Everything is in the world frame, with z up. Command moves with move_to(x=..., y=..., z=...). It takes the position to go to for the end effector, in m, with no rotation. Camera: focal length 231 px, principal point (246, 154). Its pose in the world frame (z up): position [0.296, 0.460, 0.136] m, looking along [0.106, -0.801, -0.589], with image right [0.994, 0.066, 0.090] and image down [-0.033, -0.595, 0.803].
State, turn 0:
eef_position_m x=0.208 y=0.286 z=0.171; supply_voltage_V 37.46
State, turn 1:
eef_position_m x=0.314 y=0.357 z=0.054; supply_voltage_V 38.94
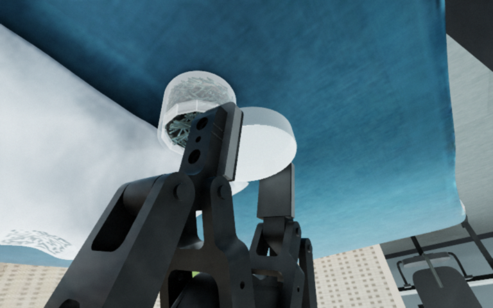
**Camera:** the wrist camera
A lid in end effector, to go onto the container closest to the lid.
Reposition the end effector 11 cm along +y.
move_to(x=0.314, y=0.467, z=0.054)
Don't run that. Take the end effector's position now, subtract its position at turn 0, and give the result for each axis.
x=0.106 y=0.071 z=-0.117
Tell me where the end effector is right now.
x=0.314 y=0.357 z=0.054
